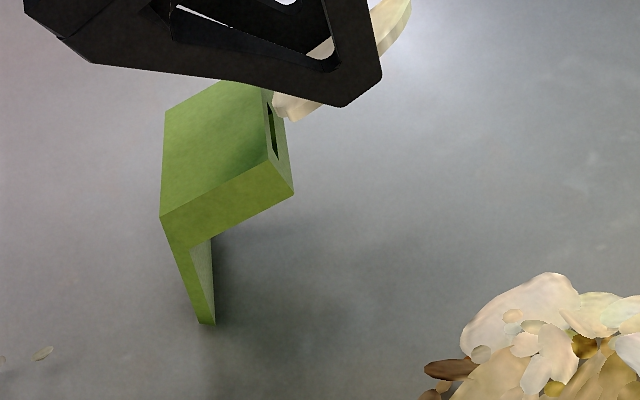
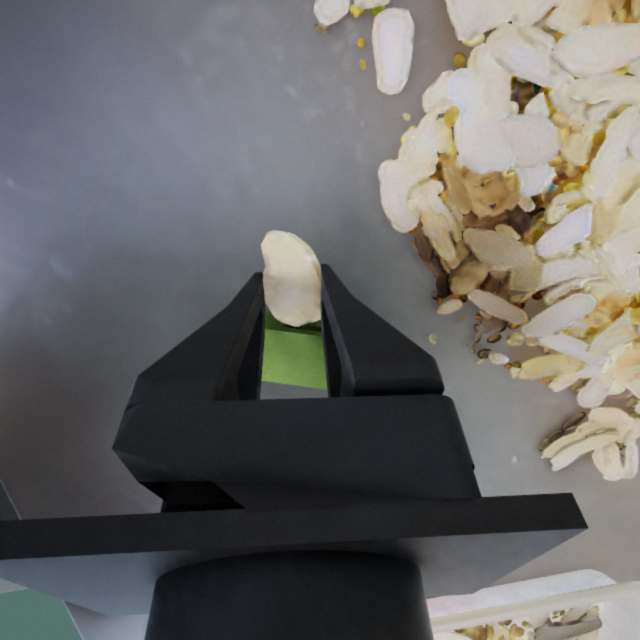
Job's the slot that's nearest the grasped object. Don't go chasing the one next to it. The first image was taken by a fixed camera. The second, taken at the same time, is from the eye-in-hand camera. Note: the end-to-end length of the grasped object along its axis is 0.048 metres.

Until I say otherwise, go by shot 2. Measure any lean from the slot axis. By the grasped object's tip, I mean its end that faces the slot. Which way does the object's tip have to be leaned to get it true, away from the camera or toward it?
Toward
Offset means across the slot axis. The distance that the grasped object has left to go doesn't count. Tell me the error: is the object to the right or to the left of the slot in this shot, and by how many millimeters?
To the left, 5.8 millimeters
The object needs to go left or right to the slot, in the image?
Right
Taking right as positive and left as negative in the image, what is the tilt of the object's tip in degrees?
9°
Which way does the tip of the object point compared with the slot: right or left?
Right
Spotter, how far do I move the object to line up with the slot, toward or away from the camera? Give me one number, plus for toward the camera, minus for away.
-0.9 mm
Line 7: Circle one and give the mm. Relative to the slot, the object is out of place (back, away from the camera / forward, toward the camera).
Forward, toward the camera, 0.9 mm
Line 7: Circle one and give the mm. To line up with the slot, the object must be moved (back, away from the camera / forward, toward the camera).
Back, away from the camera, 0.9 mm
